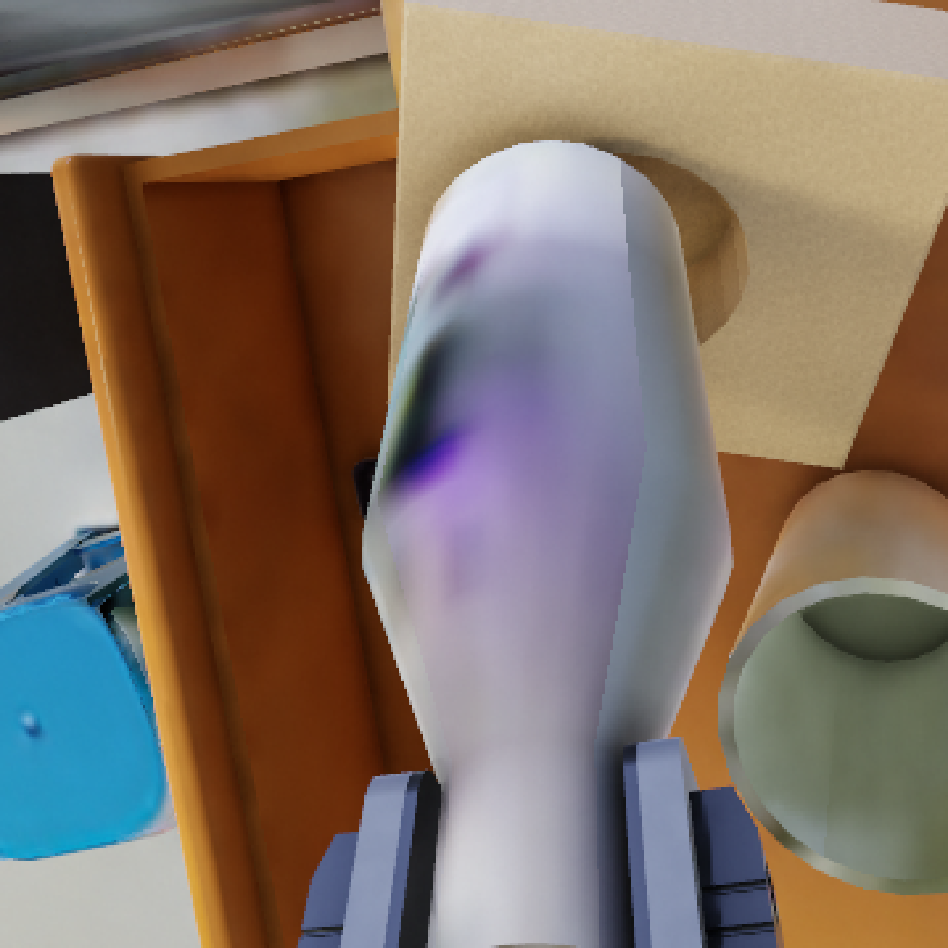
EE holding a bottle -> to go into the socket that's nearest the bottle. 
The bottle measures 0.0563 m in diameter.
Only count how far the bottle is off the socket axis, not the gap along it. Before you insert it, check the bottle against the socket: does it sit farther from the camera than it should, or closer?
Closer

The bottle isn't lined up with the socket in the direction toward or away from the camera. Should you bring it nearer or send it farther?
Farther

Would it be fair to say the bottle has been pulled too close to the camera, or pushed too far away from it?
pulled

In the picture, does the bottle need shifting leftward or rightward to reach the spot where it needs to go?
It needs shifting rightward.

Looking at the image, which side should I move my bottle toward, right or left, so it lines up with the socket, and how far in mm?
Right, 15.8 mm

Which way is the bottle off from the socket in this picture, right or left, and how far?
Left, 15.8 mm

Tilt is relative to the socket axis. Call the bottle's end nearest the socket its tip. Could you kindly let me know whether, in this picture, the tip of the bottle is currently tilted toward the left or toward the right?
The tip is tilted toward the left.
